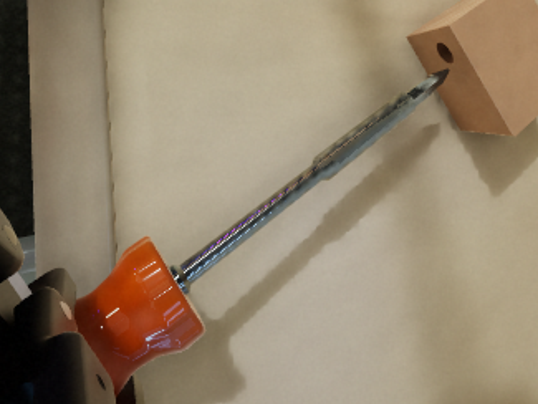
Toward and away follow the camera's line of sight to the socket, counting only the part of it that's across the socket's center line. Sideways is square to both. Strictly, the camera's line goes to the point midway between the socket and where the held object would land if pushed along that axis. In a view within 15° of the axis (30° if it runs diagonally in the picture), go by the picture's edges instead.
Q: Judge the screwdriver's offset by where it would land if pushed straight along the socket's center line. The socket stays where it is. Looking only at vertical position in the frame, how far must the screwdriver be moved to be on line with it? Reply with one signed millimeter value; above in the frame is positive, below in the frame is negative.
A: +6.1 mm
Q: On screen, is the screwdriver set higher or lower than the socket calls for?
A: lower
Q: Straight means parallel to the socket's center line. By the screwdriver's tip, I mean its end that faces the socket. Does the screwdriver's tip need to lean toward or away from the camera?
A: It needs to lean toward the camera.
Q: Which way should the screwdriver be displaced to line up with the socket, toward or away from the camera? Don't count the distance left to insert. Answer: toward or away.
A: away
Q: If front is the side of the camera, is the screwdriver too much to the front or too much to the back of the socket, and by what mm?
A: Too much to the front, 2.8 mm.
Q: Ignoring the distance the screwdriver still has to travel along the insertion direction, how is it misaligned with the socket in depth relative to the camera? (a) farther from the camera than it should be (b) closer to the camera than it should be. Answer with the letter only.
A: b
